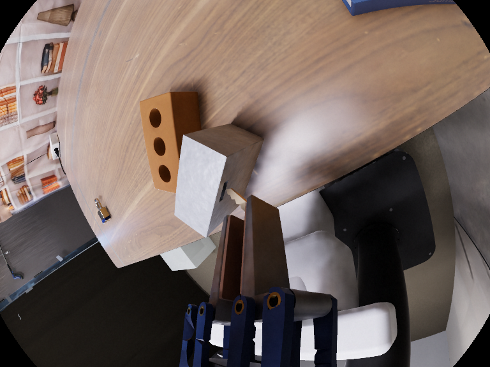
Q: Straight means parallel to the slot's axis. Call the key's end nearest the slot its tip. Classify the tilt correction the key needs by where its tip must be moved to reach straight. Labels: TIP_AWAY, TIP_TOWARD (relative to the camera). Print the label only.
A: TIP_TOWARD
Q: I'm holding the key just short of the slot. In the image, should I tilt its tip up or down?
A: Down
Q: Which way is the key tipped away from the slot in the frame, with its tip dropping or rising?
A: rising
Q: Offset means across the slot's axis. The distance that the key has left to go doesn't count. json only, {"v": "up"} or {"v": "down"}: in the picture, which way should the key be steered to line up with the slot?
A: {"v": "down"}
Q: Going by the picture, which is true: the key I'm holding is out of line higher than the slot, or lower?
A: higher
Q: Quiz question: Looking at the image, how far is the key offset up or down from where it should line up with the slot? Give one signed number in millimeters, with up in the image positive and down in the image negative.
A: +3.1 mm
